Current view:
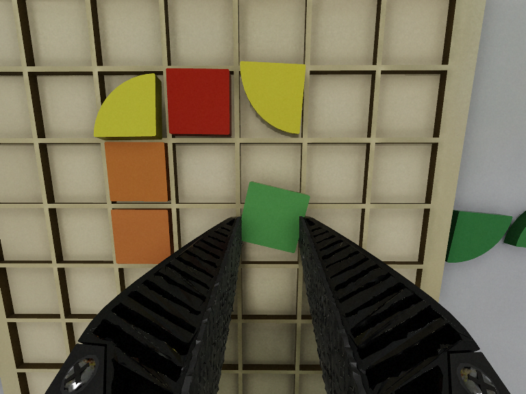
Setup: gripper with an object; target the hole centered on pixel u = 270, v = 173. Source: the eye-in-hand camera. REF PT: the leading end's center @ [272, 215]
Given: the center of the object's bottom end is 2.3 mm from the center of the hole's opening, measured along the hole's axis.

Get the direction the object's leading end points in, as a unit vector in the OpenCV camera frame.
[0.03, -0.14, 0.99]
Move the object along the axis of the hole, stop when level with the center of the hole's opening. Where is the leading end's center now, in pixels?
[272, 214]
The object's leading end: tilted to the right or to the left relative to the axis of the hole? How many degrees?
2 degrees right
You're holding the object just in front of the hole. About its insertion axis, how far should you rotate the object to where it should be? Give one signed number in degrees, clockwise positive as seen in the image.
-13°
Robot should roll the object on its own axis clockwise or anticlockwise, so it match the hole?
anticlockwise
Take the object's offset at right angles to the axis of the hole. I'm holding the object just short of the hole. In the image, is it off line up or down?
down
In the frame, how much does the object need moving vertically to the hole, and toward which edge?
18.9 mm, toward the top edge
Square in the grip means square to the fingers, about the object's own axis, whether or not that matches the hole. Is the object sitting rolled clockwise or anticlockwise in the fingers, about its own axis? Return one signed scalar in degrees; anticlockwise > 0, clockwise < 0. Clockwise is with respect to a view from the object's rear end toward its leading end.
-14
